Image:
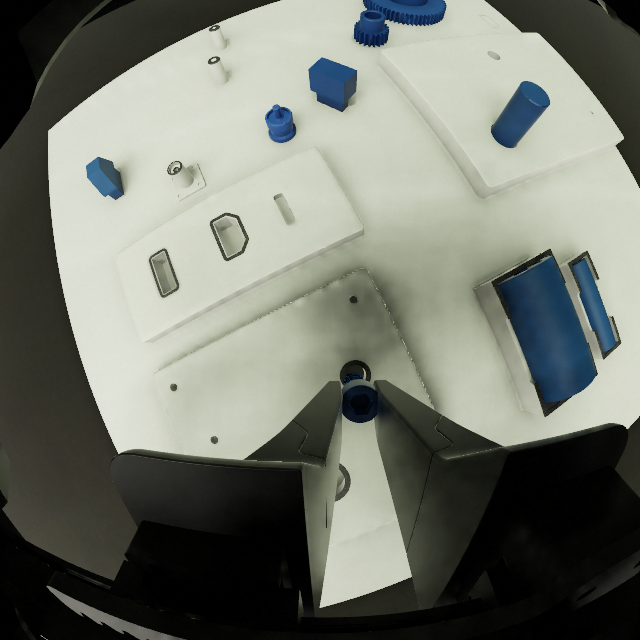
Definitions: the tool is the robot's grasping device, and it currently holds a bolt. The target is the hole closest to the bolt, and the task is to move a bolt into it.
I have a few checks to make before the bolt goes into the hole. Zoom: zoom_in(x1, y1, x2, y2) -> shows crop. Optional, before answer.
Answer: zoom_in(310, 330, 410, 430)
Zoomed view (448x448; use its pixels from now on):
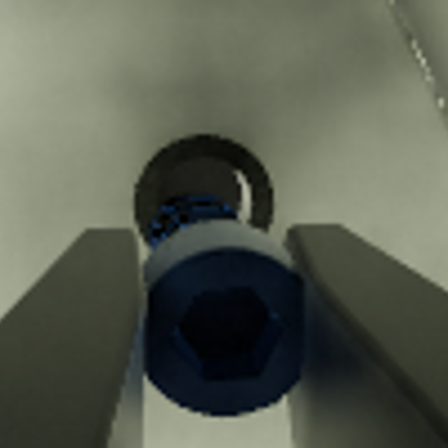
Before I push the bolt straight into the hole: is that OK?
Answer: Not yet. Tilt the bolt's rear end 7° toward the top of the picture, pivoting on its leading end. Move the bolt 1.2 mm right and 2.1 mm toward the top of the picture. Then guide it straight in.
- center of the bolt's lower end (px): (193, 235)
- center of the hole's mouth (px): (203, 204)
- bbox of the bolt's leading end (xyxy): [147, 189, 240, 279]
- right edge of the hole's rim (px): (251, 204)
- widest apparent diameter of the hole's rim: 96 px
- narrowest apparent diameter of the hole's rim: 93 px
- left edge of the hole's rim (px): (155, 205)
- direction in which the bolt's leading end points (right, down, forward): [0.03, -0.05, 1.00]
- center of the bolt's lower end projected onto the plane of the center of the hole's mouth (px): (190, 227)
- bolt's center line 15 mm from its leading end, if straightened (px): (204, 258)
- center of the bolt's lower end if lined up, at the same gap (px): (207, 211)
